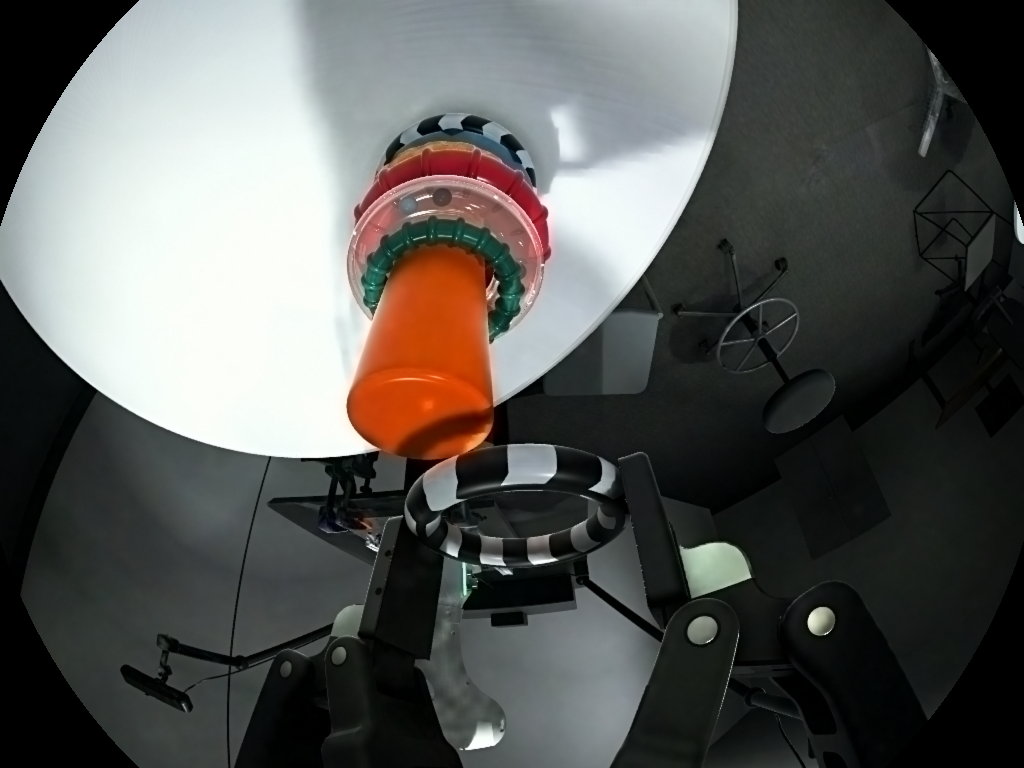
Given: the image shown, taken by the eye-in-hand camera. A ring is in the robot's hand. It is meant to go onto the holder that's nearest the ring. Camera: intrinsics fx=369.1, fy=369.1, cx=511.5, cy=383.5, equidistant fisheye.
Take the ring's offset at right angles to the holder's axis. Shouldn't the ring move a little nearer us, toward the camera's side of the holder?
Yes
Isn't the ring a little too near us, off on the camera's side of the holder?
No
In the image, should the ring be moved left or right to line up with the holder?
Left
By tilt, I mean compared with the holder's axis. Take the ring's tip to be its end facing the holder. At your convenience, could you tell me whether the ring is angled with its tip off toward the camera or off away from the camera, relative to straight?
Away
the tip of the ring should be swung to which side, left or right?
left
